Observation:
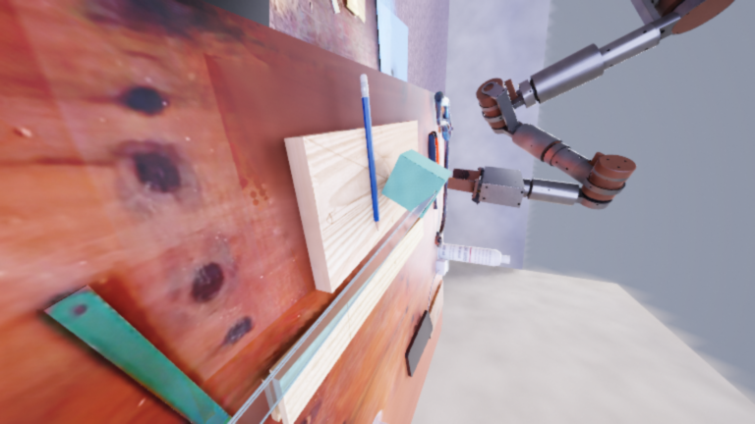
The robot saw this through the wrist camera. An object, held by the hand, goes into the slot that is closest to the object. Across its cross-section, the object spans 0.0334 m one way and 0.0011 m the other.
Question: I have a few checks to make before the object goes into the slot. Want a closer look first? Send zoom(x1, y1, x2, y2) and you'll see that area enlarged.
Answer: zoom(360, 150, 460, 250)
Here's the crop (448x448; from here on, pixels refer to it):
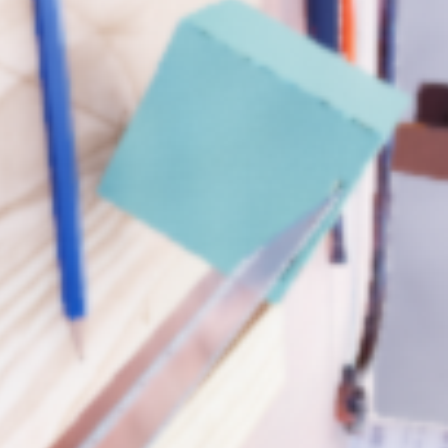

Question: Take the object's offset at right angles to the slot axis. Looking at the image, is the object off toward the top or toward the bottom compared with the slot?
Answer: It's off toward the top of the image.

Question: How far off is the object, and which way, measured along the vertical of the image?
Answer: 2.2 mm toward the top

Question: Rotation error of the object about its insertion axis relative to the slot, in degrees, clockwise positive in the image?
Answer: +22

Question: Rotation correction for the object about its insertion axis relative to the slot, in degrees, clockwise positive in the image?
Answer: -22
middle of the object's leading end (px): (292, 225)
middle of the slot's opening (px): (309, 230)
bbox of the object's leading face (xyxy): [245, 189, 342, 259]
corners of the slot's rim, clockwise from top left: (339, 176), (345, 180), (282, 281), (276, 278)
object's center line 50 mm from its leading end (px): (237, 293)
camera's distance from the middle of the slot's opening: 29.9 cm
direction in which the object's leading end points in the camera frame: [0.41, -0.34, 0.84]

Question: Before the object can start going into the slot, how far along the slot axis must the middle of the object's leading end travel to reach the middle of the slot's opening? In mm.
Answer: Can't tell exactly from this far: probably 0 to 14 mm. A closer look would settle it.
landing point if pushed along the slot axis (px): (296, 221)
